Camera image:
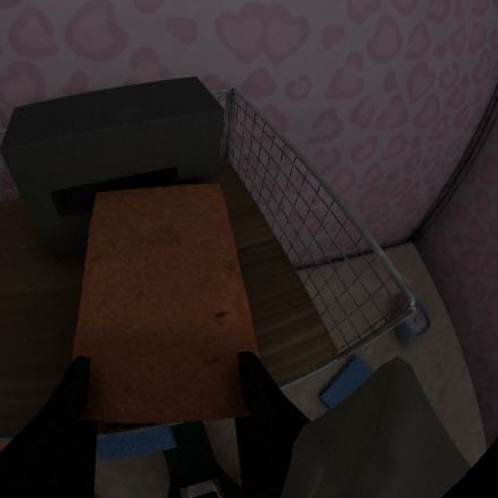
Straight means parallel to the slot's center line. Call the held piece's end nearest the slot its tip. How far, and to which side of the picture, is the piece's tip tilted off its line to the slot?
11° to the right
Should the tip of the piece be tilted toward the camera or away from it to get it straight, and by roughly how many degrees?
Toward the camera, 2°
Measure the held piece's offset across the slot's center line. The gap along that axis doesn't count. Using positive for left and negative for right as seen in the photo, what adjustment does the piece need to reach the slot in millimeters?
+22.5 mm
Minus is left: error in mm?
22.5 mm
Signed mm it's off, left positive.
-22.5 mm
